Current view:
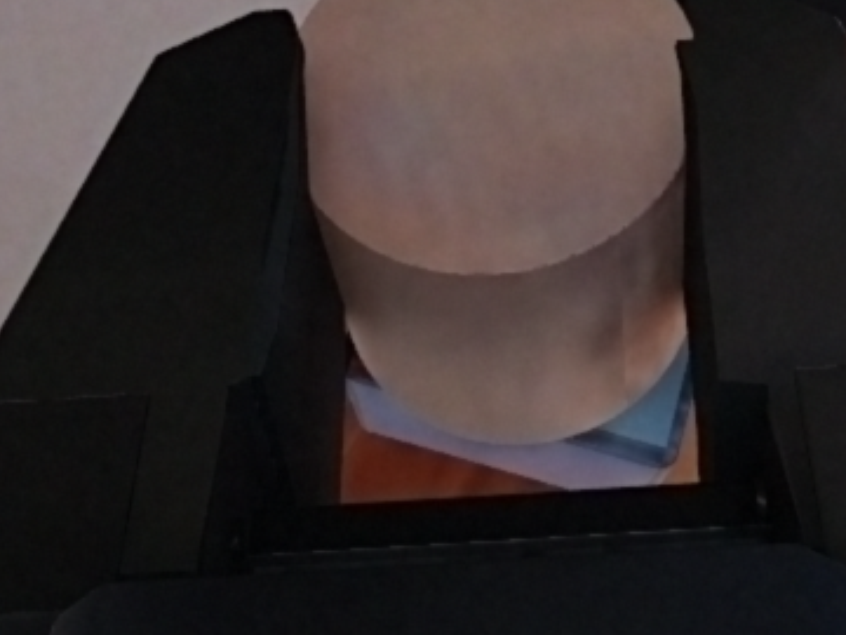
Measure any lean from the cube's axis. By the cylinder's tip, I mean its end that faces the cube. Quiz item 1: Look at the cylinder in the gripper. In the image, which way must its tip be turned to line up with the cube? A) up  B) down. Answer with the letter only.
A
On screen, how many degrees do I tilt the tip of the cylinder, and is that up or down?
12°, up
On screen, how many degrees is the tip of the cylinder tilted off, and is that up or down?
12°, down
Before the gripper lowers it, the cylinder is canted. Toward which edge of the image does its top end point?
Left
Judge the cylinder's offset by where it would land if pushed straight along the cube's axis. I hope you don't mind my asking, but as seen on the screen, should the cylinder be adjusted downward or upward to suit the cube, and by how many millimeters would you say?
Upward, 3.8 mm
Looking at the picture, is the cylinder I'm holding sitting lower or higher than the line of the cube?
lower
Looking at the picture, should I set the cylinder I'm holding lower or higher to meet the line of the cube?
higher
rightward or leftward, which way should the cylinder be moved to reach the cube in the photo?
rightward
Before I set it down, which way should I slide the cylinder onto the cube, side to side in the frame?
Right
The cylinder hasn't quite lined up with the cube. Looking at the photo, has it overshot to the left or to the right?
It has overshot to the left.
